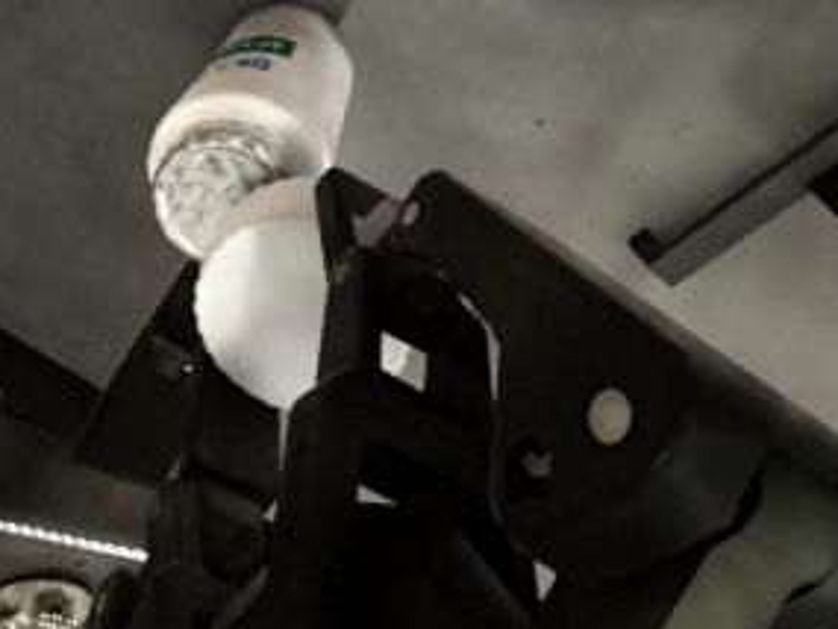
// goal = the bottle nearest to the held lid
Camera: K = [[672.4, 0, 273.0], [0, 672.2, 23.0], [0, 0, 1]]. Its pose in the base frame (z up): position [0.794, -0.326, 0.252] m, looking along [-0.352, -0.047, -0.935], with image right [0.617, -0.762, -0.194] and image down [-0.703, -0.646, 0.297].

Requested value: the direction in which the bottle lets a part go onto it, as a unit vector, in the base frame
[0.00, 0.00, -1.00]

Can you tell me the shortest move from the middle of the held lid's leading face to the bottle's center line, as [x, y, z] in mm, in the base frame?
[-6.0, 26.6, 0.0]

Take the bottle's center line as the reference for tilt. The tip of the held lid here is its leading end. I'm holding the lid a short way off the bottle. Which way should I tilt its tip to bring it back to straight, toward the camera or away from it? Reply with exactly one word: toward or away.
toward

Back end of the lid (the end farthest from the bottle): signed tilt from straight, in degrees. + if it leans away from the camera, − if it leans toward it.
-7°

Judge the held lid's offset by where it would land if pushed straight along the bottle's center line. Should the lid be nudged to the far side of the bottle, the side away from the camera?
No

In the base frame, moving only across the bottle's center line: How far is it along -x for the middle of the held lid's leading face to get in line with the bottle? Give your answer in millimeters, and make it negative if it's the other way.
+6
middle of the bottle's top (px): (223, 206)
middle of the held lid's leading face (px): (311, 272)
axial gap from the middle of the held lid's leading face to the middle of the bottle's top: 6 mm
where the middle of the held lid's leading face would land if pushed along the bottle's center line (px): (314, 256)
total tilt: 7°
